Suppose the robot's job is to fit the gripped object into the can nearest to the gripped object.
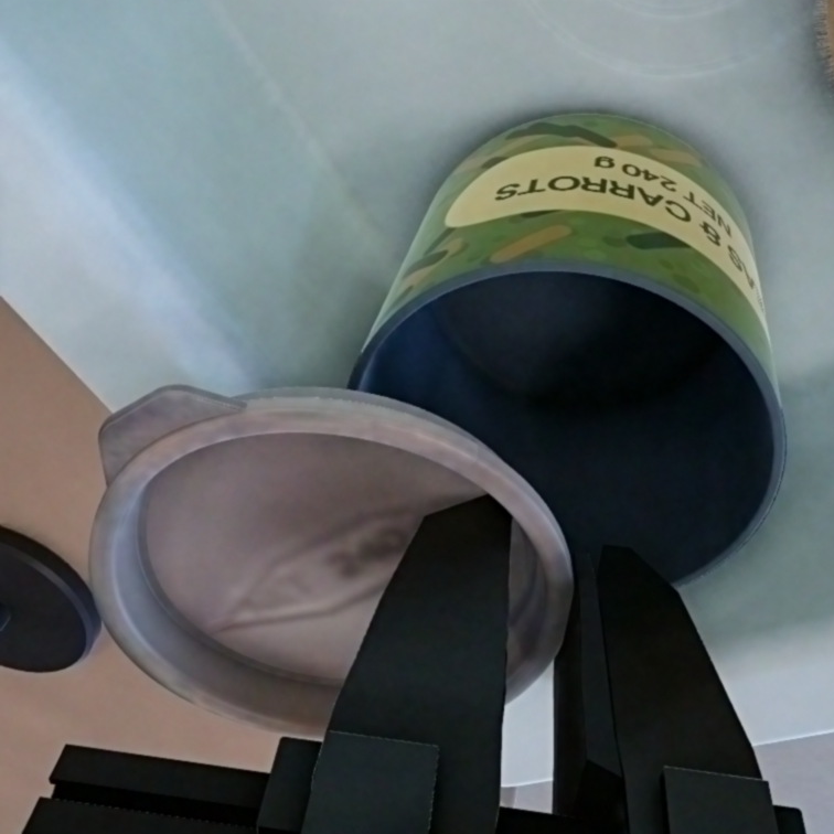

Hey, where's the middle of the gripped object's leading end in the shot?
[337, 552]
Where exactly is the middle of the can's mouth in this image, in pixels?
[553, 457]
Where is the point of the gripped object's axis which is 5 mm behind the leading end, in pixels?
[334, 579]
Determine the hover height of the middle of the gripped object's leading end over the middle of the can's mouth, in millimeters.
17.0 mm
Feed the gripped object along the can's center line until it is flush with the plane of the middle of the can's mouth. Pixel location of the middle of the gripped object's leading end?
[367, 475]
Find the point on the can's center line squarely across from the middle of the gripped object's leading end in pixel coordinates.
[541, 538]
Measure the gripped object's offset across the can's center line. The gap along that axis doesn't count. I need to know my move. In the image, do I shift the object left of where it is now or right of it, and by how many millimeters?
Right of it, 26.1 mm
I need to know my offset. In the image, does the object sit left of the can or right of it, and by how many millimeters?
Left of it, 26.1 mm
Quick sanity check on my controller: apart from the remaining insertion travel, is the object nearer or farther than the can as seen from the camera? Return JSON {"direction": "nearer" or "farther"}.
{"direction": "farther"}
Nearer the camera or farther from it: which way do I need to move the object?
Nearer the camera.
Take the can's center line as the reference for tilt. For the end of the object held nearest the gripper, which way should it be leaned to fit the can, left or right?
left
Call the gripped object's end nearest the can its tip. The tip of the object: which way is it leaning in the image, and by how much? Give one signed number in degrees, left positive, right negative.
10°
